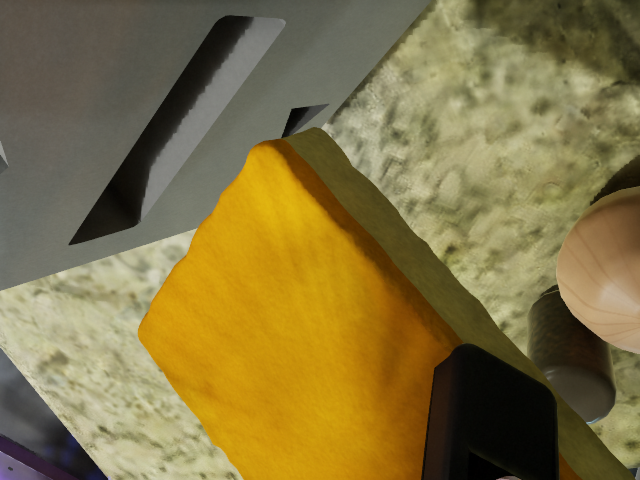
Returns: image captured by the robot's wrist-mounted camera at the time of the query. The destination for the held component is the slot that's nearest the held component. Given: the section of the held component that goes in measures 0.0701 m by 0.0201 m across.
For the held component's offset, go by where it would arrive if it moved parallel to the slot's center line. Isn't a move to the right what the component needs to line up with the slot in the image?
Yes
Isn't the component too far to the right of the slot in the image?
No
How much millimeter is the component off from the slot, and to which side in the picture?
4.7 mm to the left
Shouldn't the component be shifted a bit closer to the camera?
Yes
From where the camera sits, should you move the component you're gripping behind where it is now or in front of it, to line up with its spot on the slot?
In front
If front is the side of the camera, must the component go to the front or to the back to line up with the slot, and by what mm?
To the front, 2.9 mm.
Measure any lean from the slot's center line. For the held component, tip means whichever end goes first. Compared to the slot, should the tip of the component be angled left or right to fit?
Right.
